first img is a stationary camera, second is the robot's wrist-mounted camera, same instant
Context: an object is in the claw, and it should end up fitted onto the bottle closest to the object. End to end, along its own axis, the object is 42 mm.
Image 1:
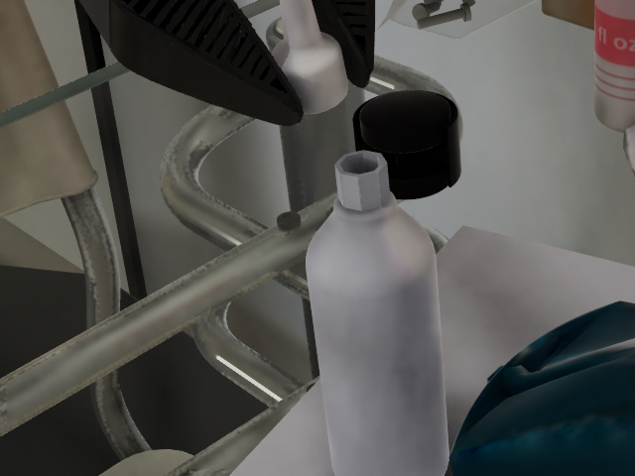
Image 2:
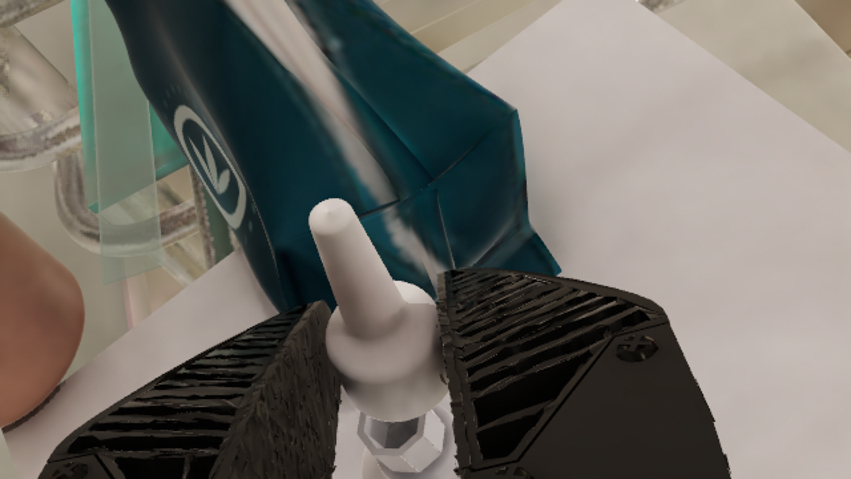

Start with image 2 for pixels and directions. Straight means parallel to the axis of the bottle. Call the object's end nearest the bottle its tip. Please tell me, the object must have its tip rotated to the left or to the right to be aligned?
To the right.
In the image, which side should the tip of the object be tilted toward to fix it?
Right
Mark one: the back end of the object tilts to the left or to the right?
right
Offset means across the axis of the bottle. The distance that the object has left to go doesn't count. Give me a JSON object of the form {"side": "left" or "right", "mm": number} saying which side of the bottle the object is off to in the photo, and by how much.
{"side": "right", "mm": 11.1}
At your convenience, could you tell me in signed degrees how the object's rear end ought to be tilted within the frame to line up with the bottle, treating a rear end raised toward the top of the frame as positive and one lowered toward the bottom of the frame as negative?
-8.0°
